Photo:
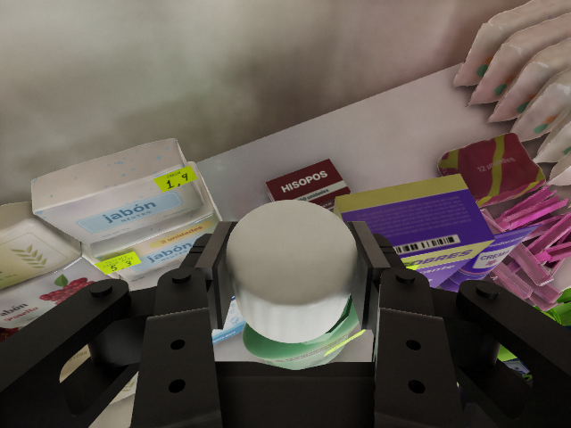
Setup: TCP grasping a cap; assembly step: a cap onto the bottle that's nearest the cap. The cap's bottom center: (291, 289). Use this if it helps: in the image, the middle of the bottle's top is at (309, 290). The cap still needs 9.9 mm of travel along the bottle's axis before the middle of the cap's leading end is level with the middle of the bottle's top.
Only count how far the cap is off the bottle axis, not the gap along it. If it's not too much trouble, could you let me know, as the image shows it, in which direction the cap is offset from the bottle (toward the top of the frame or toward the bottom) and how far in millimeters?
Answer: Toward the bottom of the frame, 2.0 mm

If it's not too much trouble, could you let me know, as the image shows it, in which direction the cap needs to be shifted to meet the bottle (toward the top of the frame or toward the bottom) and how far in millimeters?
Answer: Toward the top of the frame, 2.0 mm

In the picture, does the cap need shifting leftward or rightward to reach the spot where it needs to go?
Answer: It needs shifting rightward.

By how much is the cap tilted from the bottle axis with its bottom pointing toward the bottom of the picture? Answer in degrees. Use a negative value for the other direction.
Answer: 9
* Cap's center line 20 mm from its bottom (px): (291, 266)
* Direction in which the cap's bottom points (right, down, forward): [0.00, 0.59, 0.81]
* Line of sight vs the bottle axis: 14°
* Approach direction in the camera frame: [0.04, 0.45, 0.89]
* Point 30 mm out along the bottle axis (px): (311, 269)
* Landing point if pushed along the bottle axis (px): (291, 295)
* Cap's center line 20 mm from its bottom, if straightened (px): (289, 275)
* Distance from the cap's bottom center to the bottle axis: 7.7 mm
